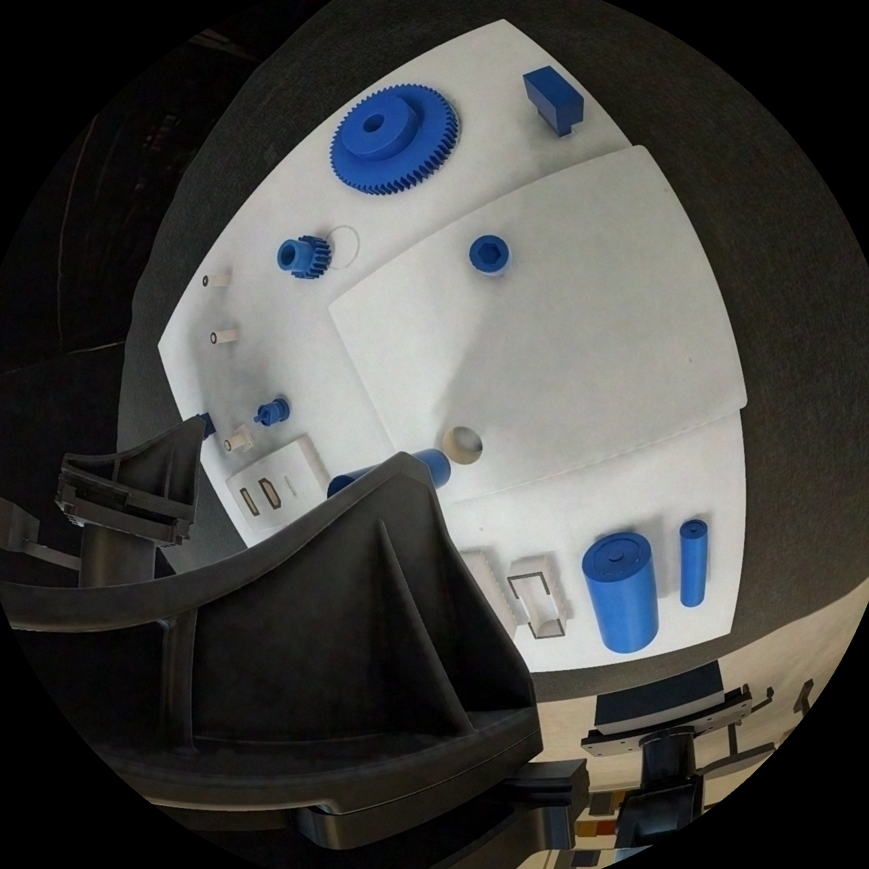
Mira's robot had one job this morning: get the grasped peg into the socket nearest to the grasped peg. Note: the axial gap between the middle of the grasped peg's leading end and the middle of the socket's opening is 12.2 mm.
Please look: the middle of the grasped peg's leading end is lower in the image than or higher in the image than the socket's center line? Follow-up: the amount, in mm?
Lower, 6.0 mm
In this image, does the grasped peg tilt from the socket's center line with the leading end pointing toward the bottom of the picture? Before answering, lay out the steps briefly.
Leading end at [433, 468]
10 mm back along its center line: [420, 473]
If it were straight, that would be at [423, 479]
The difference has a component of 5.0 px toward the top of the picture
At about 2.4 px/mm, that's 5.0 / 2.4 = 2.1 mm
Its rear end leans asin(2.1 / 10) = 12° that way, so its leading end points toward the bottom of the picture
So: Yes
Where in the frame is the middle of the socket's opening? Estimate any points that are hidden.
[462, 446]
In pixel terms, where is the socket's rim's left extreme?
[443, 443]
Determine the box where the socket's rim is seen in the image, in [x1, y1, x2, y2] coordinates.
[443, 426, 482, 464]
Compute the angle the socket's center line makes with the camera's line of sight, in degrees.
27°
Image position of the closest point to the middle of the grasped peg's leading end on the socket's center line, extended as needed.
[453, 457]
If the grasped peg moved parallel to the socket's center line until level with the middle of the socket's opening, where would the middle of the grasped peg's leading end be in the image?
[443, 456]
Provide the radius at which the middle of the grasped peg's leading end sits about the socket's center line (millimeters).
10.1 mm
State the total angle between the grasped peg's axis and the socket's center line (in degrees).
14°
